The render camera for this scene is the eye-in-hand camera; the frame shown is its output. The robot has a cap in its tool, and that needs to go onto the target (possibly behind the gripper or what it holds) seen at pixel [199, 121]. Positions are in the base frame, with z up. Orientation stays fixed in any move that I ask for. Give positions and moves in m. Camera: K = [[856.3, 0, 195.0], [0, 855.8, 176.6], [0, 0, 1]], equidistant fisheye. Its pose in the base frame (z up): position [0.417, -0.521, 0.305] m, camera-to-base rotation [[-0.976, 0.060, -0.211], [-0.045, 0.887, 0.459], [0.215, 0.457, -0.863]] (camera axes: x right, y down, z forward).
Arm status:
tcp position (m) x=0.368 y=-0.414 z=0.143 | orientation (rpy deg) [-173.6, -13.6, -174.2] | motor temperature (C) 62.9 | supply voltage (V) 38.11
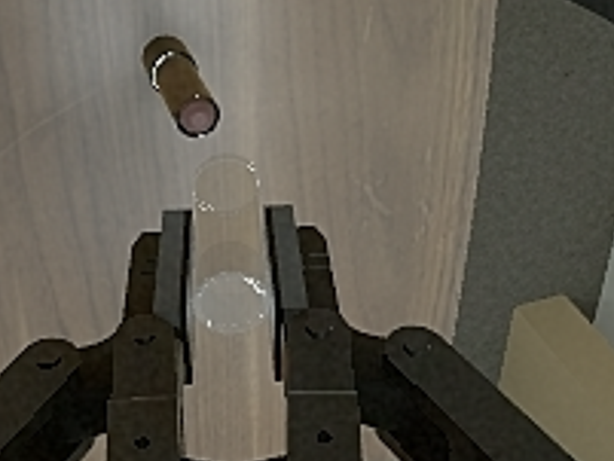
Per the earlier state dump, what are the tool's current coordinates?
x=0.368 y=-0.414 z=0.143
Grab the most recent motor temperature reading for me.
62.9 C
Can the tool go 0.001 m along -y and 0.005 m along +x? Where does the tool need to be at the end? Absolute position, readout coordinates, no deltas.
x=0.373 y=-0.415 z=0.143
